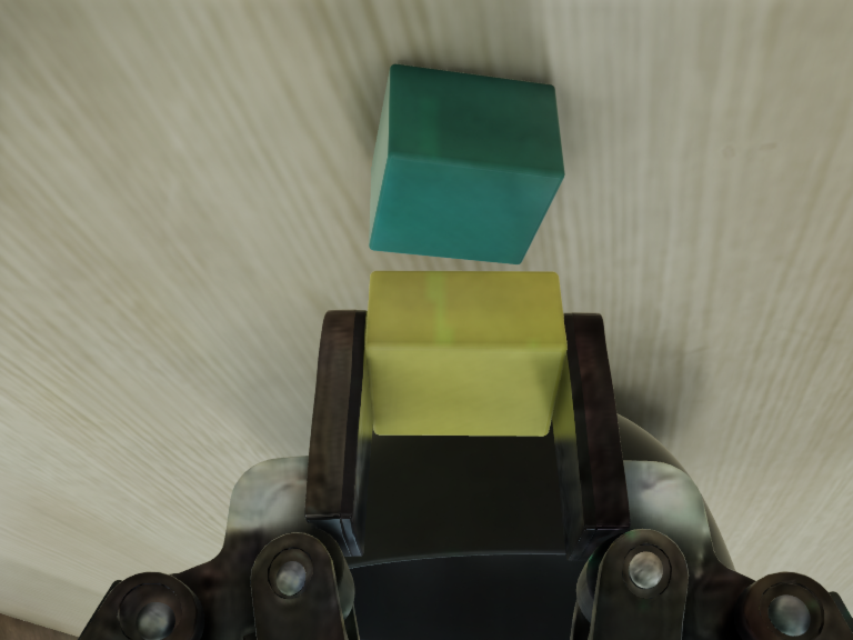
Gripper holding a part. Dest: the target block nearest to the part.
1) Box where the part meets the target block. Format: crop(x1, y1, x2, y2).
crop(240, 10, 650, 420)
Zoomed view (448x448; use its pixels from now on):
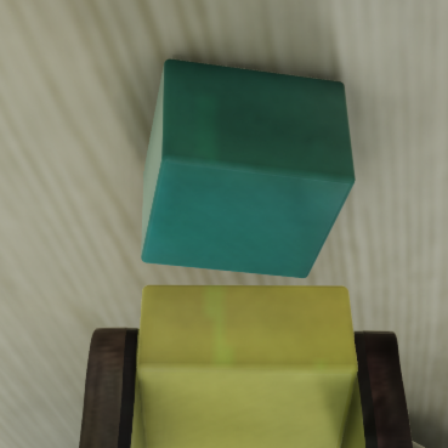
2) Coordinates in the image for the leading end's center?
(242, 337)
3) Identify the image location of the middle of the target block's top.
(242, 225)
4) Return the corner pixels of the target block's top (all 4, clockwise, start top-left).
(161, 158), (358, 180), (308, 281), (139, 265)
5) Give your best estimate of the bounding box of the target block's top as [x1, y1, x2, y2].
[139, 158, 358, 281]
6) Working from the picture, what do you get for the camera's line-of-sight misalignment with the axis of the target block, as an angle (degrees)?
53°
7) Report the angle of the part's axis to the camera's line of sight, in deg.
52°
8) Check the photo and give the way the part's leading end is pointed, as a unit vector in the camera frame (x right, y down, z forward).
[0.01, -0.79, 0.62]
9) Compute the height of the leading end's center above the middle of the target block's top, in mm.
26 mm
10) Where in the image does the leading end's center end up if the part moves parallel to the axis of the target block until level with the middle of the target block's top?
(238, 212)
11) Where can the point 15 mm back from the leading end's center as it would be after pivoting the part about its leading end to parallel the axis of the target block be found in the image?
(245, 418)
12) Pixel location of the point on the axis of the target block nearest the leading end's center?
(246, 348)
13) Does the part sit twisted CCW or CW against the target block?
It sits twisted 10° CCW.
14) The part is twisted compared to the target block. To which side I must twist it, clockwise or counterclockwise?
Clockwise
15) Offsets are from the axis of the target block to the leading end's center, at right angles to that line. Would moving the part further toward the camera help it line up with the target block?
No
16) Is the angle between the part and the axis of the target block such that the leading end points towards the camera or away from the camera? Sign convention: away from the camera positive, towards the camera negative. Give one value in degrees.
8
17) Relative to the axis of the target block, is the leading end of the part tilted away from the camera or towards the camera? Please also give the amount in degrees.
Away, 8°
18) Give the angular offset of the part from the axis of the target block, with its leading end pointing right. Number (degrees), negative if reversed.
0
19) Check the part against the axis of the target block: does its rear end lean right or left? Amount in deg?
0°
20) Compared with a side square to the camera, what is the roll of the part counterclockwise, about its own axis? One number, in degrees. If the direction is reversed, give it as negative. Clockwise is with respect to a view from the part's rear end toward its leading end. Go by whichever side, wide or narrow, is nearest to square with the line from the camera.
-3
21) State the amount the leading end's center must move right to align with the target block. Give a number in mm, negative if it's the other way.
1
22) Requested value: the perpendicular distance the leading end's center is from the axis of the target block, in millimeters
4 mm
